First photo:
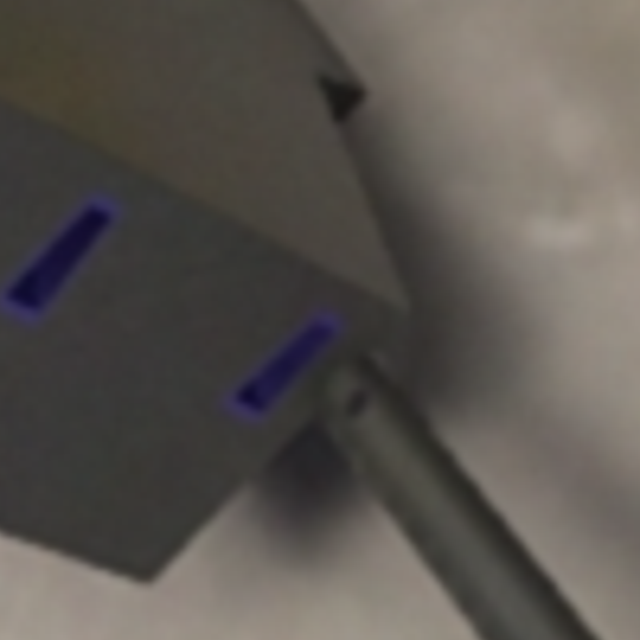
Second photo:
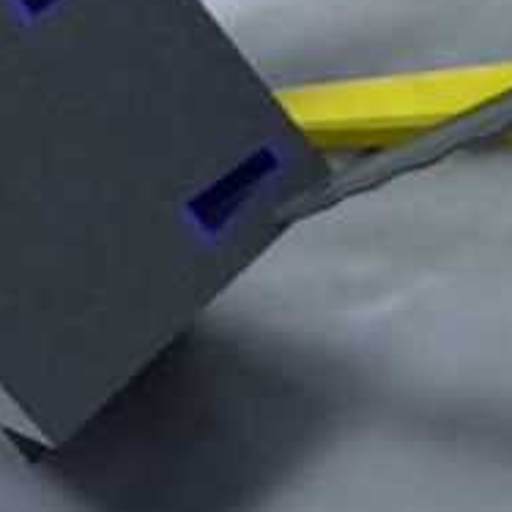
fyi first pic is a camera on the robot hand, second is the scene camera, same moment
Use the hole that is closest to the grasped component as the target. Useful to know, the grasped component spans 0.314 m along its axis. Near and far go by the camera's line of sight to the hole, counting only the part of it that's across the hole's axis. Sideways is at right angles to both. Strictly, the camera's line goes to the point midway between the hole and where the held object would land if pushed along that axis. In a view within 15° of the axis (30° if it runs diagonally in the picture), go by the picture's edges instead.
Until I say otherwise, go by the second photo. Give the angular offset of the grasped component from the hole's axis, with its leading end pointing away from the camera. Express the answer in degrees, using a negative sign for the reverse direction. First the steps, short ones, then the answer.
Leading end at (279, 212)
20 mm back along its center line: (413, 150)
If it were straight, that would be at (387, 160)
The difference has a component of 31.3 px further from the camera
At about 7.72 px/mm, that's 31.3 / 7.72 = 4.1 mm
Its rear end leans asin(4.1 / 20) = 12° that way, so its leading end points nearer to the camera
So: -12
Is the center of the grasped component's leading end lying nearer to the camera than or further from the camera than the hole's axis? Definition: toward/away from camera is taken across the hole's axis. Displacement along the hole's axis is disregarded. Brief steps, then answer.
The second photo: leading end at (279, 212), hole at (239, 189)
The first photo: leading end at (336, 375), hole at (288, 367)
Let g be the gap along the axis, d the offset away from the second photo's camera, and s the offset downward in the second photo
s ≈ 5.1 mm
In the second photo it looks 2.9 mm out along the axis: 0.54 g + 0.84 d - 0.05 s = 2.9
In the first photo it looks 2.9 mm out along the axis: 0.67 g - 0.29 d + 0.68 s = 2.9
Solving: g = 0.6 mm, d = 3.4 mm
So: further
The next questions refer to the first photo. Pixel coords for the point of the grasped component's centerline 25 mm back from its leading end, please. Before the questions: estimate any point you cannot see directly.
(423, 488)
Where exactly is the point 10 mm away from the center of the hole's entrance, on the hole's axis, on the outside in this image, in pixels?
(306, 420)
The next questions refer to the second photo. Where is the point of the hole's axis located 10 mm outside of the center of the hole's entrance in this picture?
(280, 163)
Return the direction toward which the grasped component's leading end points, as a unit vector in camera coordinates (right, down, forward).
[-0.48, 0.21, 0.85]
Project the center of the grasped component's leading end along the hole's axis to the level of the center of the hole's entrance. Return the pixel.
(277, 213)
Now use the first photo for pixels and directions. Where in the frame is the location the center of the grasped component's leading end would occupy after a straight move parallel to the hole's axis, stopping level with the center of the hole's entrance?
(334, 372)
